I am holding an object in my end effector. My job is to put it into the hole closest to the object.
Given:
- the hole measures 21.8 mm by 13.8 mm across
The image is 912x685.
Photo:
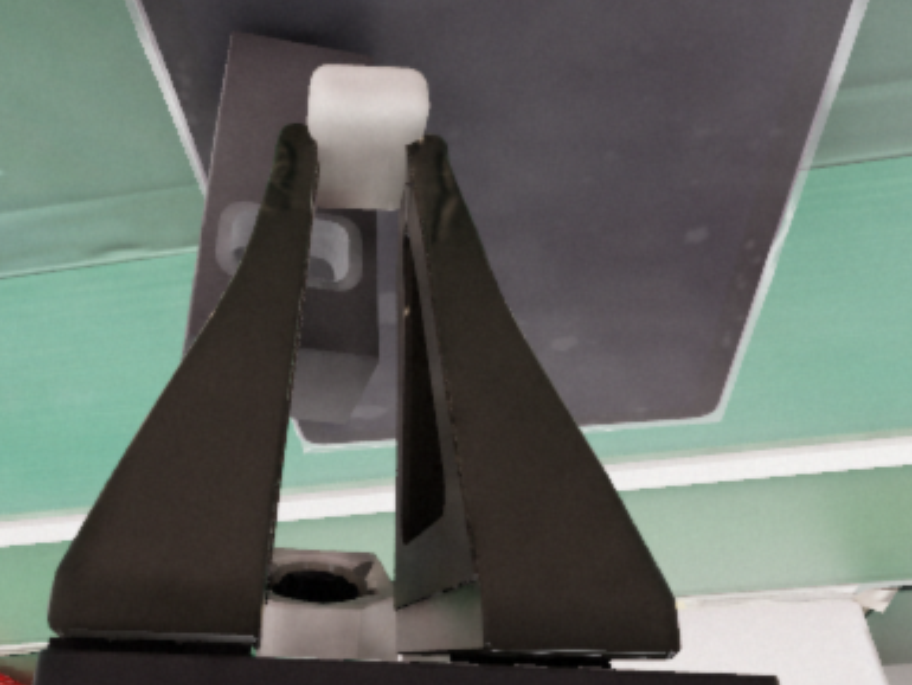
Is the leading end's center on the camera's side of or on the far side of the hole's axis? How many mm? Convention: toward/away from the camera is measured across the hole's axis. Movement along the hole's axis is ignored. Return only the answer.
2.7 mm to the far side
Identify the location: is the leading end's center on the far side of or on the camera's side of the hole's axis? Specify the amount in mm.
2.7 mm to the far side
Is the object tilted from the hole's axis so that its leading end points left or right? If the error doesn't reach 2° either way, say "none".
Right
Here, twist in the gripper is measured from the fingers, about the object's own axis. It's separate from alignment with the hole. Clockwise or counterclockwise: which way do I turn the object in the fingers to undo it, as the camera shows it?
clockwise
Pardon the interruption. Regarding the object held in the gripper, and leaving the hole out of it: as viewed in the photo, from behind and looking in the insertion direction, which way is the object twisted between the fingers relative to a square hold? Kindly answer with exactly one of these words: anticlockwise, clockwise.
anticlockwise
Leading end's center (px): x=354, y=193
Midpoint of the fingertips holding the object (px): x=361, y=146
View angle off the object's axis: 41°
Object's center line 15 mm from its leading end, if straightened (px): x=377, y=134
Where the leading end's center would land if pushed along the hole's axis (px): x=334, y=247
